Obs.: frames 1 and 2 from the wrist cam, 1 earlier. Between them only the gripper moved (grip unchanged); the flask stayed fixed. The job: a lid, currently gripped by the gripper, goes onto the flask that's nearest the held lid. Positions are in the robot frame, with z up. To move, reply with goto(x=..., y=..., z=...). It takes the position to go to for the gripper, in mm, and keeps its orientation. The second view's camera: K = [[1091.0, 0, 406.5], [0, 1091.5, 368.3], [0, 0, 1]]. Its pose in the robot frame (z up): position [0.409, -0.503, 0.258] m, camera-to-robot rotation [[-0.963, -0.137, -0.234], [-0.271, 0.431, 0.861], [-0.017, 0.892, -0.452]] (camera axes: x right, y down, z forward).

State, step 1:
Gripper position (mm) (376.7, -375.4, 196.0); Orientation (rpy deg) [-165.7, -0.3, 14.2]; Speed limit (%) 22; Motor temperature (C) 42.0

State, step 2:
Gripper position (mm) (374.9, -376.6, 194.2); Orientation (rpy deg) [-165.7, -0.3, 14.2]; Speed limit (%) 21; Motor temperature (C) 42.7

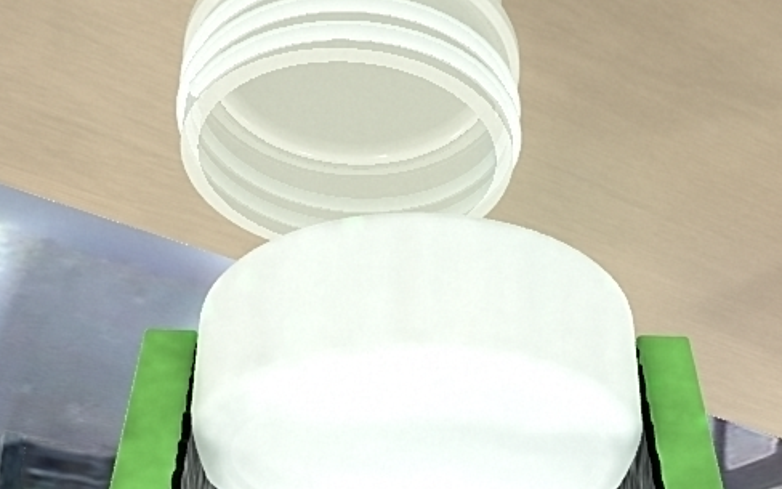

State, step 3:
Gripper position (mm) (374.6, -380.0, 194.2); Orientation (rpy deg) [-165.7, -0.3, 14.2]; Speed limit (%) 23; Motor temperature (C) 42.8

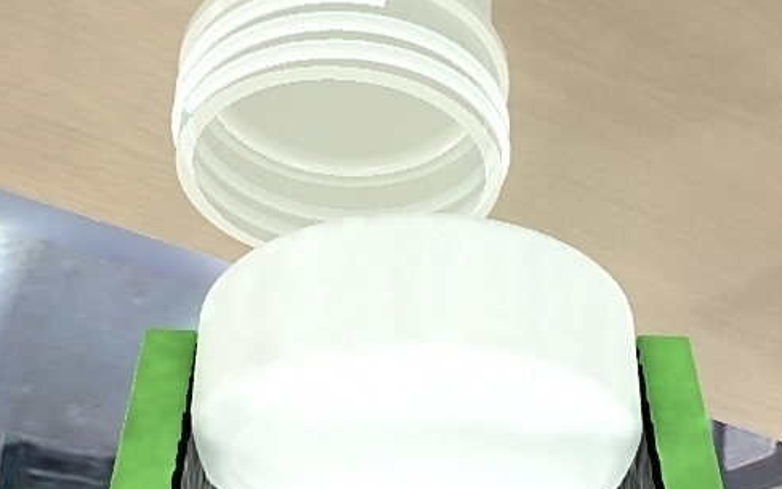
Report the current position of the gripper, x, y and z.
(374.6, -380.0, 194.2)
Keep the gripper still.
goto(x=374.6, y=-380.0, z=194.2)
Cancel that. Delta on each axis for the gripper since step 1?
(-2.1, -4.6, -1.8)
